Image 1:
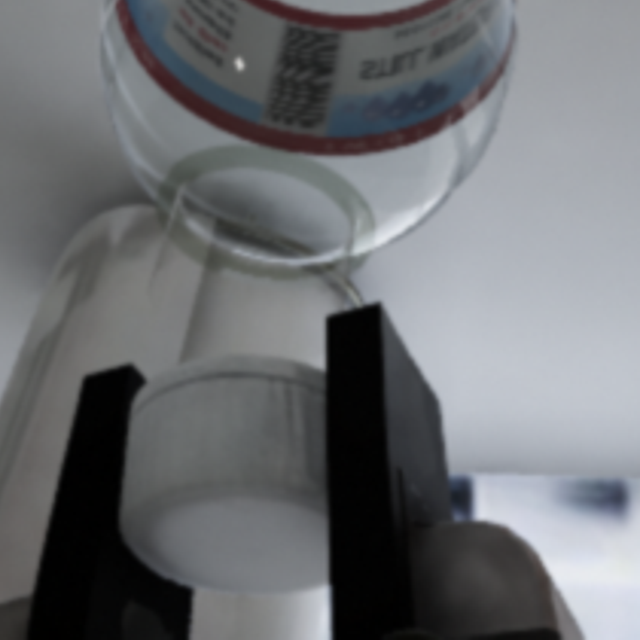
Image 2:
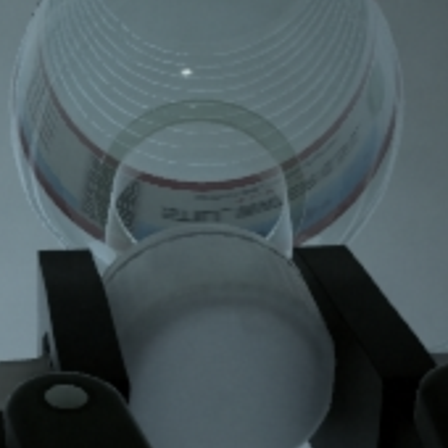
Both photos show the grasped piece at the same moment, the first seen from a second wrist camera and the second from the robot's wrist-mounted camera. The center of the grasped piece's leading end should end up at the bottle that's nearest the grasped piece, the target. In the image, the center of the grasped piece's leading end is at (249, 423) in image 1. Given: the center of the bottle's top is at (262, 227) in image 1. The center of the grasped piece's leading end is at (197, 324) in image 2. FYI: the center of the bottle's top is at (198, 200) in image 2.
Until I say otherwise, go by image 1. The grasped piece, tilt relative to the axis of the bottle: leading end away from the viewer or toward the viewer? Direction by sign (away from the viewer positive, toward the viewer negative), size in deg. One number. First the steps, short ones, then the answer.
Leading end at (249, 423)
10 mm back along its center line: (246, 504)
If it were straight, that would be at (232, 505)
The difference has a component of 3.5 px toward the viewer
At about 3.43 px/mm, that's 3.5 / 3.43 = 1.0 mm
Its tail end leans asin(1.0 / 10) = 6° that way, so its leading end points away from the viewer
Answer: 6
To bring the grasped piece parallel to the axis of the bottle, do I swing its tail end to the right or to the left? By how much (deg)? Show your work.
Leading end at (249, 423)
10 mm back along its center line: (246, 504)
If it were straight, that would be at (232, 505)
The difference has a component of 12.8 px to the right
At about 8.93 px/mm, that's 12.8 / 8.93 = 1.4 mm
Its tail end leans asin(1.4 / 10) = 8° that way, so its leading end points to the left
Answer: 8° left
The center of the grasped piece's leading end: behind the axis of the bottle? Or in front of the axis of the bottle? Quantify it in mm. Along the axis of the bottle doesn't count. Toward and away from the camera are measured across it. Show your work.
Image 1: leading end at (249, 423), bottle at (262, 227)
Image 2: leading end at (197, 324), bottle at (198, 200)
Let g be the gap along the axis, d the offset away from image 1's camera, and s the offset to the right in image 1
s ≈ 3.4 mm
In image 1 it looks 23.1 mm out along the axis: 0.81 g + 0.58 d - 0.01 s = 23.1
In image 2 it looks 0.2 mm across the axis (right is positive): -0.56 d + 0.83 s = 0.2
Solving: g = 25.2 mm, d = 4.7 mm
Answer: 4.7 mm behind
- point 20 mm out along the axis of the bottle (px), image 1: (233, 360)
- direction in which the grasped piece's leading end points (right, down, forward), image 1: [0.06, -0.66, 0.75]
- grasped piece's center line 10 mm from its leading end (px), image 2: (211, 365)
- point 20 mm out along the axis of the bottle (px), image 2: (197, 265)
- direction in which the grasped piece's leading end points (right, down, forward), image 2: [0.01, -0.42, 0.91]
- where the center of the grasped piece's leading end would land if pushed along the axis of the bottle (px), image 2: (199, 238)
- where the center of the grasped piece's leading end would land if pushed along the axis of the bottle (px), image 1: (283, 252)
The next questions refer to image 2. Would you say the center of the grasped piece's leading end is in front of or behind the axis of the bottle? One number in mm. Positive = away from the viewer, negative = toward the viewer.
5.9
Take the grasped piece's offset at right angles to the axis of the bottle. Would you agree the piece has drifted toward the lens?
No
